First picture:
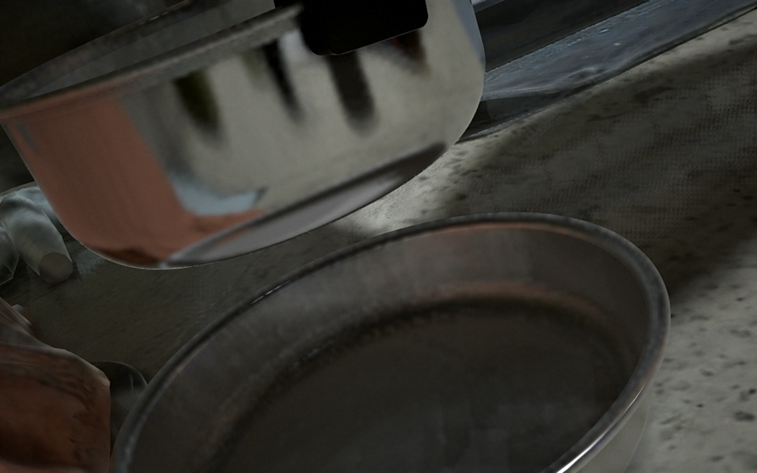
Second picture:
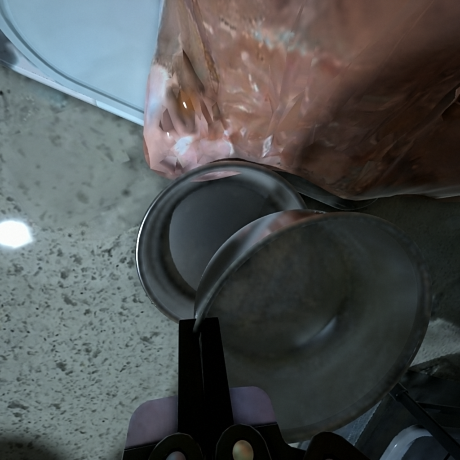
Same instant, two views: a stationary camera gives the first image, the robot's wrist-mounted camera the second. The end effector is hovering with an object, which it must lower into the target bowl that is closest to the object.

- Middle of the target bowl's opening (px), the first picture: (374, 349)
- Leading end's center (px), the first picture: (293, 173)
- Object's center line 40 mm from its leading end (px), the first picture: (224, 13)
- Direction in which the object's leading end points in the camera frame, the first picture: [0.34, 0.86, 0.37]
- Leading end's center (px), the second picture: (280, 292)
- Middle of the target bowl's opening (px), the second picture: (232, 256)
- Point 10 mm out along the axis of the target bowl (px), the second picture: (235, 261)
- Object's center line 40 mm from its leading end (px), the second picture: (320, 339)
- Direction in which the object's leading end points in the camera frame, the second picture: [-0.22, -0.26, 0.94]
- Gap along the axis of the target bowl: 41 mm
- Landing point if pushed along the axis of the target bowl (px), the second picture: (257, 264)
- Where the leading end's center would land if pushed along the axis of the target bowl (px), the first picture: (352, 314)
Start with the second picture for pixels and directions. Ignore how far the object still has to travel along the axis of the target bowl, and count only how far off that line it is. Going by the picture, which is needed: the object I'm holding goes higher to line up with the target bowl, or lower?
higher
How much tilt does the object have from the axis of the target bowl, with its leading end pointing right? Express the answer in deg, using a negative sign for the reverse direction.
-1
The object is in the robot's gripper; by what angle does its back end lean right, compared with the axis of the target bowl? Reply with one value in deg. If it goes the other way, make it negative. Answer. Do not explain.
1
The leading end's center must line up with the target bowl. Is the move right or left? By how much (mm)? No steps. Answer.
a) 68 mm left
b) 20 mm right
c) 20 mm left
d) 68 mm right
c
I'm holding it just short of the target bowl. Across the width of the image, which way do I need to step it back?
To the left.
